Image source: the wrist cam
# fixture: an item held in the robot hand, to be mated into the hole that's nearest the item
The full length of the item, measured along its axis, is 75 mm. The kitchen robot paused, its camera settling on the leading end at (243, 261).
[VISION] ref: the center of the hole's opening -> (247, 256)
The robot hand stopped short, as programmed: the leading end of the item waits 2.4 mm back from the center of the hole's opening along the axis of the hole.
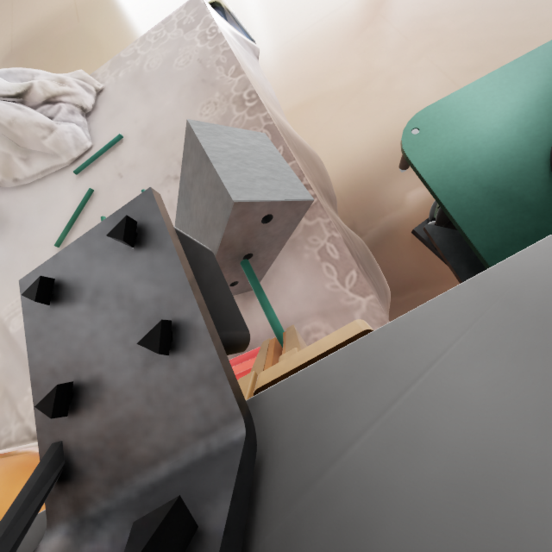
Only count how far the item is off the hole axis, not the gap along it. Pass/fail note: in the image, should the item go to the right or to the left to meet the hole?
To the right
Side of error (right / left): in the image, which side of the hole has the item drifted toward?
Left
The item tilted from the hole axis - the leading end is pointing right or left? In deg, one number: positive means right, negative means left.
1
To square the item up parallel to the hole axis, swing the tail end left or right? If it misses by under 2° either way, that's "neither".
neither
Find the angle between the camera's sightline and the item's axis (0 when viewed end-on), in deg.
64°
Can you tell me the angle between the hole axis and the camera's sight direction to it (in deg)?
62°
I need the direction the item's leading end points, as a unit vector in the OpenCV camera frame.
[-0.45, -0.83, 0.33]
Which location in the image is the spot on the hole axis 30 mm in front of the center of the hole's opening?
(272, 302)
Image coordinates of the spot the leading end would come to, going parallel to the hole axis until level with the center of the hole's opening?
(242, 257)
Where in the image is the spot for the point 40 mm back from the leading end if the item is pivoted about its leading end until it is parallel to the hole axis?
(277, 325)
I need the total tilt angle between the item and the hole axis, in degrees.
2°
